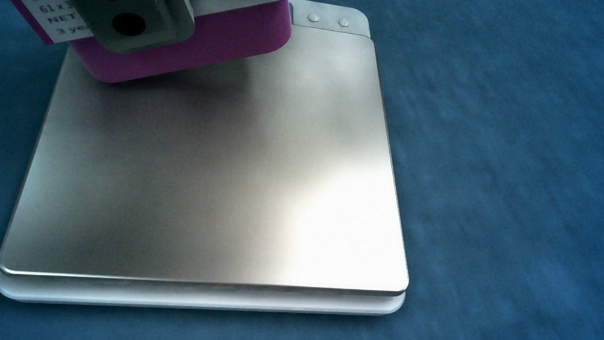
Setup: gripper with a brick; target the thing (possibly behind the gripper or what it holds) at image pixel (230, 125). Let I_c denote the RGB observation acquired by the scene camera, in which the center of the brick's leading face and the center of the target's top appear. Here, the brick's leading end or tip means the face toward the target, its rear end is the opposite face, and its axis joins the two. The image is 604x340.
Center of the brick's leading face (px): (189, 31)
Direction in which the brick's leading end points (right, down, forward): [0.06, 0.44, 0.90]
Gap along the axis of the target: 0.0122 m
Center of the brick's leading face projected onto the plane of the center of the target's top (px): (189, 61)
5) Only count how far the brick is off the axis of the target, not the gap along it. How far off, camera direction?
23.6 mm too far from the camera.
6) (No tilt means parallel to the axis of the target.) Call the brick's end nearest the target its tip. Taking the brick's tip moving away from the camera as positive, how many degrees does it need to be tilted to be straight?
-6°
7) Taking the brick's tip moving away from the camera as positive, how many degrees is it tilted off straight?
6°
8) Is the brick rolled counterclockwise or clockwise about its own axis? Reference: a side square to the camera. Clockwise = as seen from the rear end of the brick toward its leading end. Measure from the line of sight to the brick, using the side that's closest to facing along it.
Clockwise
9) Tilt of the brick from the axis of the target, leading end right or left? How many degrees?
Right, 16 degrees
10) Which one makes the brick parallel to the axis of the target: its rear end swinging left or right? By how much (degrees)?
Right, 16 degrees
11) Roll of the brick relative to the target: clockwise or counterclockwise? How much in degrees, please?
Counterclockwise, 10 degrees
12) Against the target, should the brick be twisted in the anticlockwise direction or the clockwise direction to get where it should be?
clockwise
